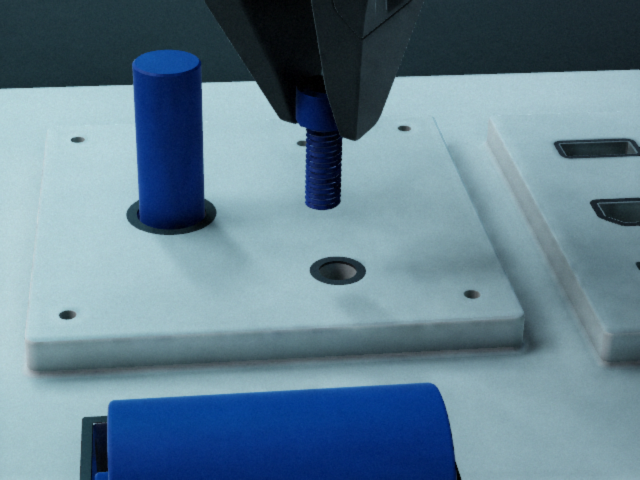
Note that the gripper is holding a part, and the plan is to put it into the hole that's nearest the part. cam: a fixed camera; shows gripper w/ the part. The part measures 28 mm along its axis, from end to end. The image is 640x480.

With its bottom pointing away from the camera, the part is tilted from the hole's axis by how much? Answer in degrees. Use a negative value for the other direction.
0

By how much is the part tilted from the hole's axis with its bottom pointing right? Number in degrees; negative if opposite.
0
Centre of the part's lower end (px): [322, 202]
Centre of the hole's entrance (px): [337, 270]
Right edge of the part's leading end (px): [340, 202]
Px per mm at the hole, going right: 4.3
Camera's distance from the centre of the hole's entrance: 33.3 cm
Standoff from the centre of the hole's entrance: 18 mm
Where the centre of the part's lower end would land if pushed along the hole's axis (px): [321, 271]
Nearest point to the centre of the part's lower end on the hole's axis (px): [339, 201]
